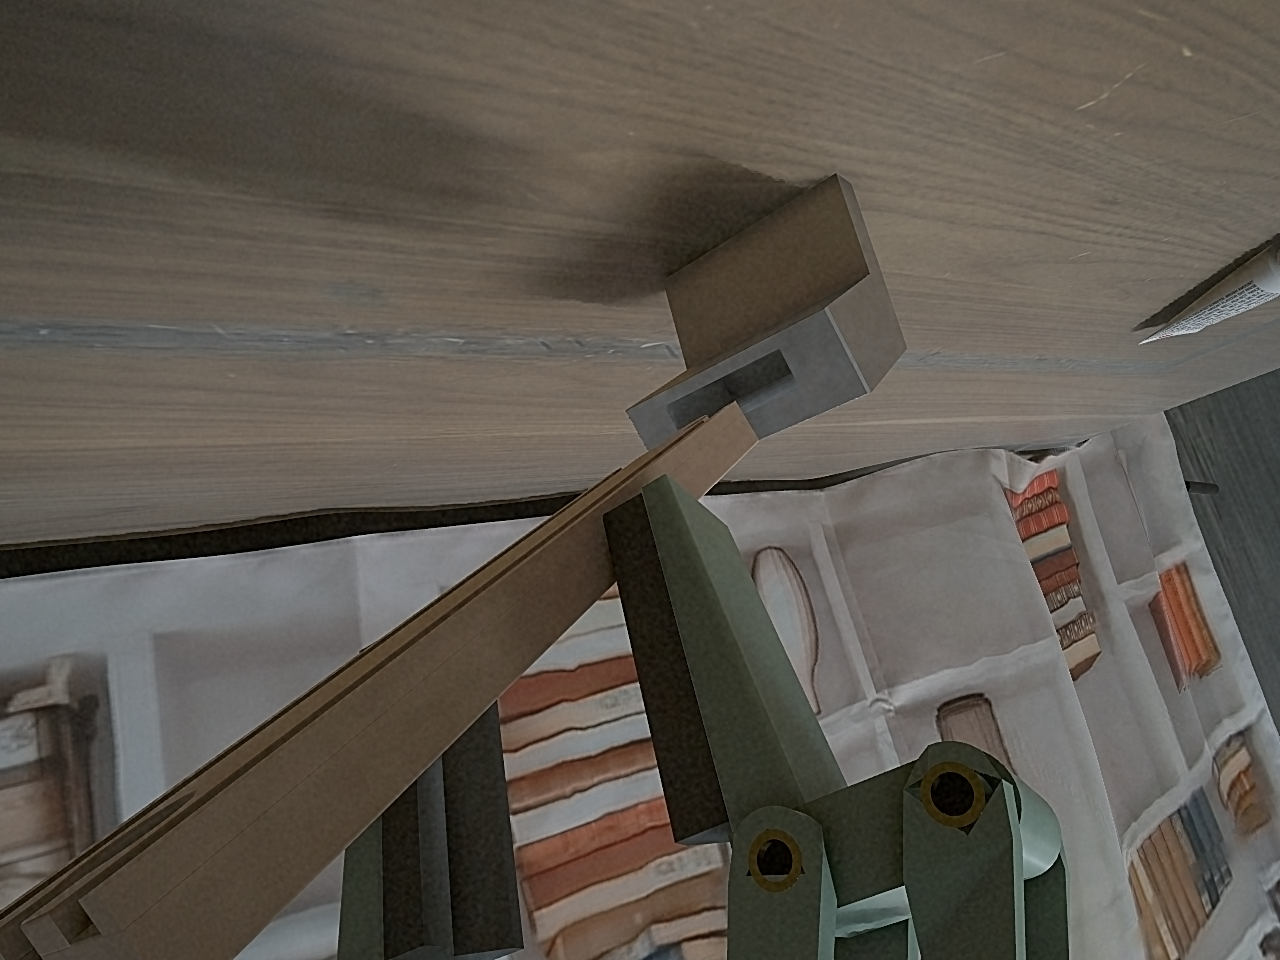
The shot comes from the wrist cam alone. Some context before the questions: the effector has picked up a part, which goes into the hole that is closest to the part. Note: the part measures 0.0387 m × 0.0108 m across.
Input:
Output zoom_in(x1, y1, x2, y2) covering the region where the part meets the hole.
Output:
zoom_in(290, 290, 910, 910)
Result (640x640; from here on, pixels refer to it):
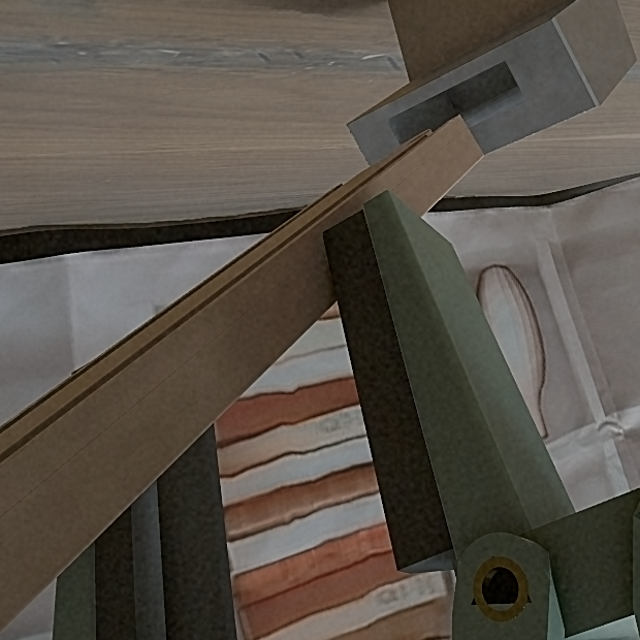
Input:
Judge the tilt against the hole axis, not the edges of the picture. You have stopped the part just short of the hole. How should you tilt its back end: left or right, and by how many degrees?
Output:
Left, 4°
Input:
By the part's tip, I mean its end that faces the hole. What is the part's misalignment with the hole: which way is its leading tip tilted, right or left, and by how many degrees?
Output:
Left, 4 degrees
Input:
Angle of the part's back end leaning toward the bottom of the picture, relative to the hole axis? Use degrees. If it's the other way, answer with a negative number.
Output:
-5
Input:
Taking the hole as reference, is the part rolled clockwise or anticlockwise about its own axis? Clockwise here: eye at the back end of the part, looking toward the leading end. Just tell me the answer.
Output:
anticlockwise
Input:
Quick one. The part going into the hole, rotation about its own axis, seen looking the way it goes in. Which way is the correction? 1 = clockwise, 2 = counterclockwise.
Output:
1
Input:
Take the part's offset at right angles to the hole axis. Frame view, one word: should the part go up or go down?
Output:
up
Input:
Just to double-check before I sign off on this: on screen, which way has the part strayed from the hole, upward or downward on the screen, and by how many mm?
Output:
Downward, 4.3 mm
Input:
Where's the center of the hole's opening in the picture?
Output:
(452, 111)
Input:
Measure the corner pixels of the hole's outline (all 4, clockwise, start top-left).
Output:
(386, 120), (505, 60), (526, 101), (406, 156)
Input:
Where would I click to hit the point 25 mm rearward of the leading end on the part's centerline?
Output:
(391, 183)
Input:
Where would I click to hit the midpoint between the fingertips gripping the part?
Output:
(259, 310)
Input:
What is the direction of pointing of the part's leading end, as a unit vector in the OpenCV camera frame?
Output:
[0.41, -0.32, 0.86]
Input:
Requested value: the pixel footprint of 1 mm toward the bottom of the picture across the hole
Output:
3.5
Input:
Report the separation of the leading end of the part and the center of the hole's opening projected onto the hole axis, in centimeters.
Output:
2.00 cm
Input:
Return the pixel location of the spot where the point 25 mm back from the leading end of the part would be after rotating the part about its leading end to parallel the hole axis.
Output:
(384, 191)
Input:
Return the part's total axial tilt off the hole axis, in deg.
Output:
6 degrees
